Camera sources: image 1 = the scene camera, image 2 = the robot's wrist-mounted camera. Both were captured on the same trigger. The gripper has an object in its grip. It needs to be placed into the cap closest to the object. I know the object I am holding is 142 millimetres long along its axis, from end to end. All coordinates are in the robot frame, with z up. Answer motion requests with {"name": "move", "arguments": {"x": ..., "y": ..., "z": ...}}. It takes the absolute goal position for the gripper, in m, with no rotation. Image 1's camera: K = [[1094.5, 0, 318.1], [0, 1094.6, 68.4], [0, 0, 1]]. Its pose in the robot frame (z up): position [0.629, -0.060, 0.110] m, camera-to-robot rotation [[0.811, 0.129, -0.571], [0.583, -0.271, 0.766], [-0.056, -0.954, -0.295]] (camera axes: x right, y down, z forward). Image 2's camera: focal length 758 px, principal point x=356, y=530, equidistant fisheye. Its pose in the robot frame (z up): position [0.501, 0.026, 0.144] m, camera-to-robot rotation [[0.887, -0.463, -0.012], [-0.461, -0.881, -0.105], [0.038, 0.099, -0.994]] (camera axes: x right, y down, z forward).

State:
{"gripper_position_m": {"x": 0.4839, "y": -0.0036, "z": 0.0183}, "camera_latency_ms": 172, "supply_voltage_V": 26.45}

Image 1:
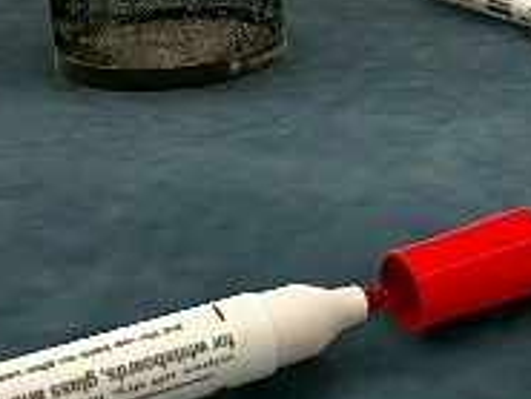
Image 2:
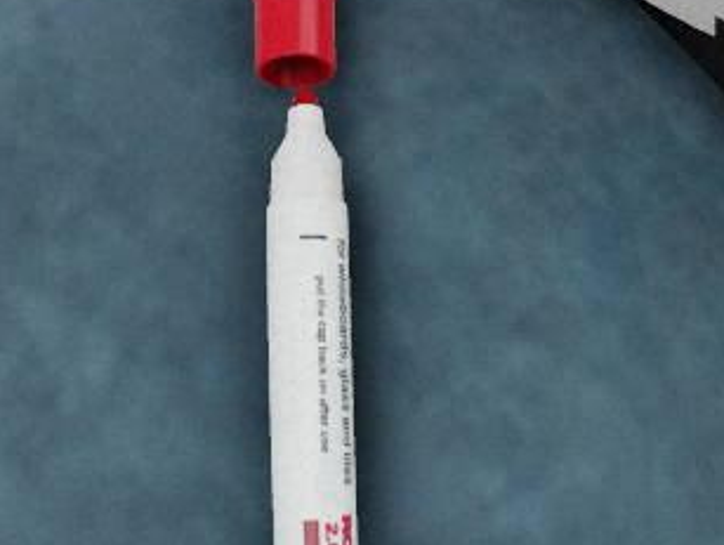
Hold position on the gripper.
{"name": "move", "arguments": {"x": 0.4839, "y": -0.0036, "z": 0.0183}}
